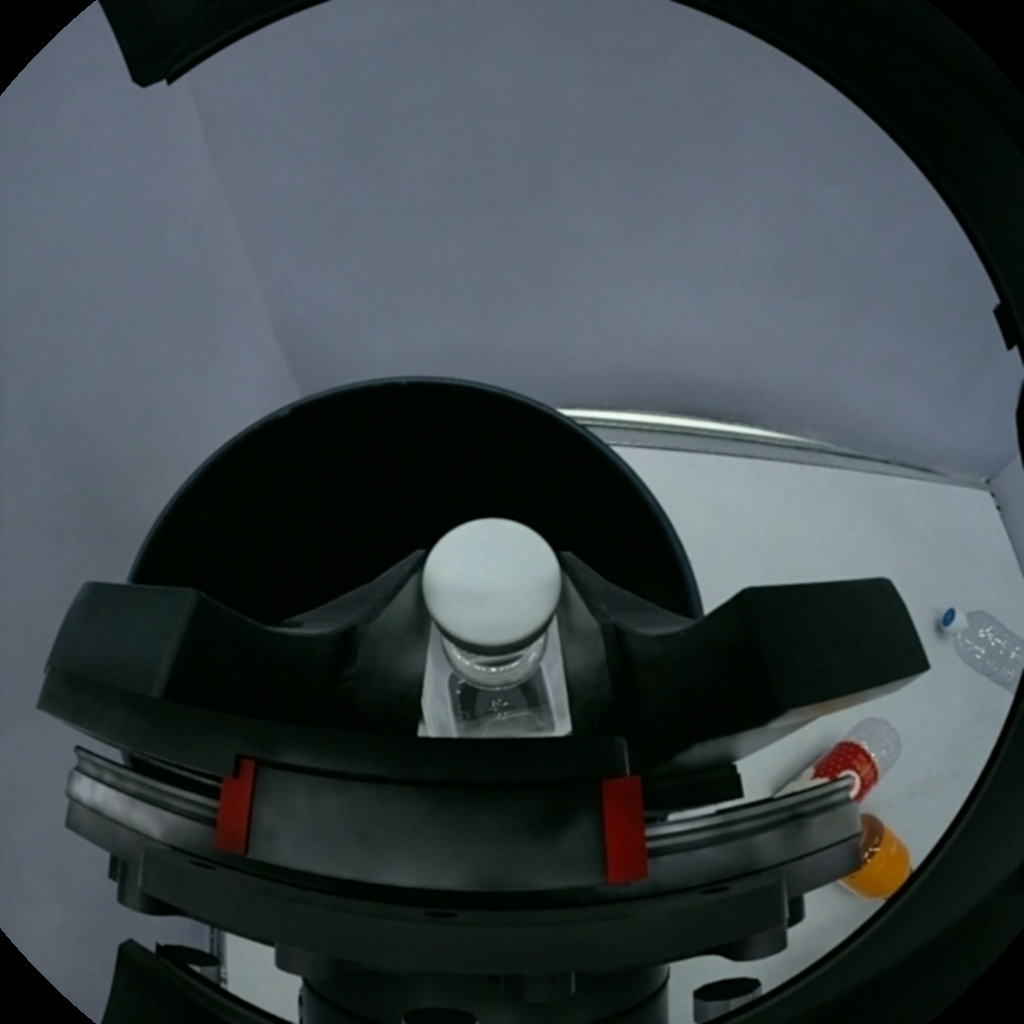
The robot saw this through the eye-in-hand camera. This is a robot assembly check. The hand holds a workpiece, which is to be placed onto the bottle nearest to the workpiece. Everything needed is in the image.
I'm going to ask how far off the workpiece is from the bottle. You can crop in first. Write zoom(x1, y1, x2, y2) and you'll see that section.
zoom(400, 500, 610, 710)
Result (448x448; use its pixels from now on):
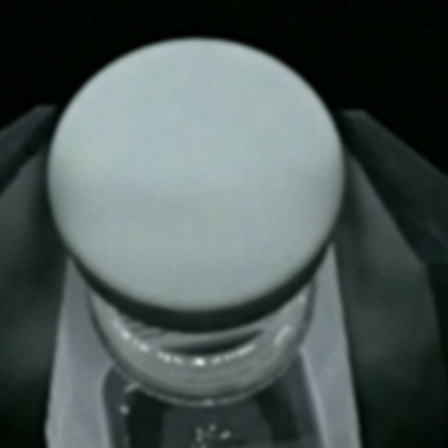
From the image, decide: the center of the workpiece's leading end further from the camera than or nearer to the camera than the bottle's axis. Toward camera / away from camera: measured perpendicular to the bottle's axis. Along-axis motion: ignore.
further
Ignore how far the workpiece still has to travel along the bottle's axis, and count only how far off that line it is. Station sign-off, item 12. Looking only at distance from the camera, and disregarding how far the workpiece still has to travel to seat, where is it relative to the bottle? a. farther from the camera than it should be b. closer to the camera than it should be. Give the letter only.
a
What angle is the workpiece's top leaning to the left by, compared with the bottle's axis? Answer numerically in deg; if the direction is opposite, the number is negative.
0
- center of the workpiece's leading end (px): (197, 199)
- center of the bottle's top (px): (197, 261)
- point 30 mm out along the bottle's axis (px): (190, 193)
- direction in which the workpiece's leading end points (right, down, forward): [-0.01, 0.53, 0.85]
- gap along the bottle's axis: 23.6 mm
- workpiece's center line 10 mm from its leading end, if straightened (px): (195, 171)
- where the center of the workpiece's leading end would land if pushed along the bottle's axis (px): (202, 252)
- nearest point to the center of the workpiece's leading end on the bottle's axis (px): (192, 210)
